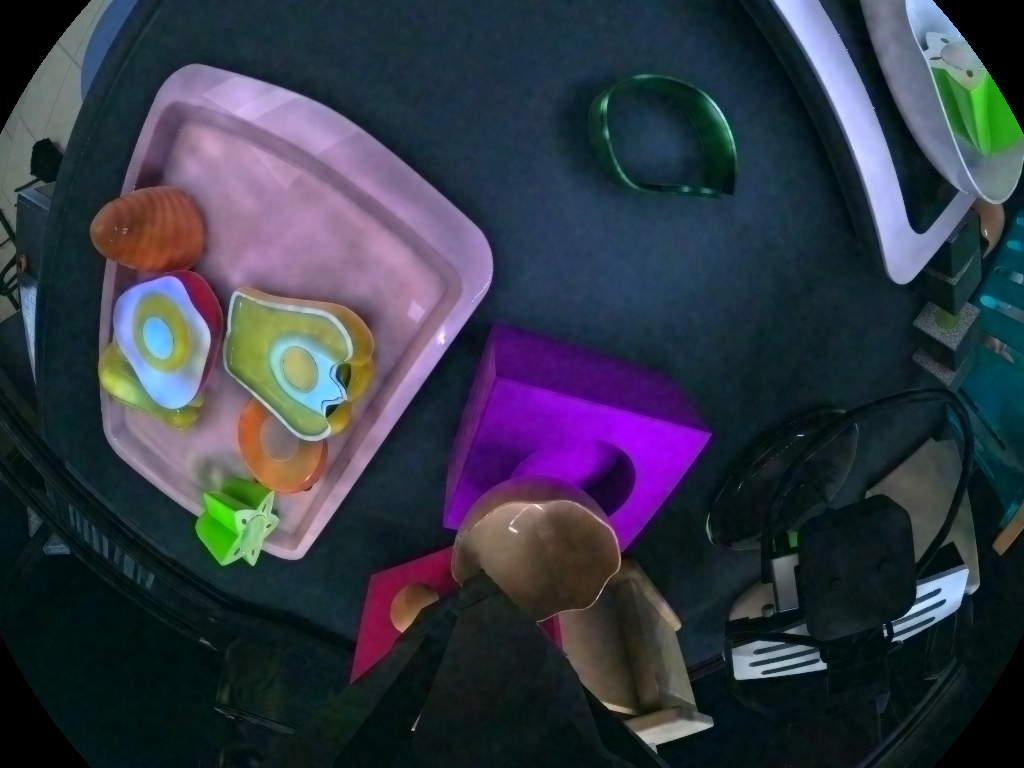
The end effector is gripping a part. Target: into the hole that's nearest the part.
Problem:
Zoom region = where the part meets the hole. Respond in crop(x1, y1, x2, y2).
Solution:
crop(300, 330, 700, 730)
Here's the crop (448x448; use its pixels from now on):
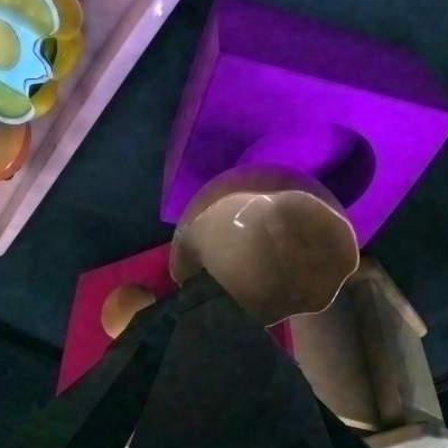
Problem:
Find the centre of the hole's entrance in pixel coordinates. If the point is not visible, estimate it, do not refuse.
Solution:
(304, 179)
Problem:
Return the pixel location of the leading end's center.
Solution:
(258, 199)
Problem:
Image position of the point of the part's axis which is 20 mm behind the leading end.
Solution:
(262, 242)
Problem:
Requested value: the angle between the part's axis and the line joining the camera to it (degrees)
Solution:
34.8
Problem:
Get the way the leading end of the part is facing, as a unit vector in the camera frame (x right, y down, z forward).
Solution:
[-0.01, -0.29, 0.96]
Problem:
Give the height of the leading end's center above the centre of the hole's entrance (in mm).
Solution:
5
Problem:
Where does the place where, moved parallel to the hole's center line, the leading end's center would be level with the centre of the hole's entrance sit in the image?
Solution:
(256, 185)
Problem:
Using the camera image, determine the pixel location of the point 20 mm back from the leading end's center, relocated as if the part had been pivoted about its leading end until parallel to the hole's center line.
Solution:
(265, 255)
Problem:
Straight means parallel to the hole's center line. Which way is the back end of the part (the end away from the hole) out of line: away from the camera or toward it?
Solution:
Toward it
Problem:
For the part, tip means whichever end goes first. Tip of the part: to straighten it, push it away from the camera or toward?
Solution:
Toward
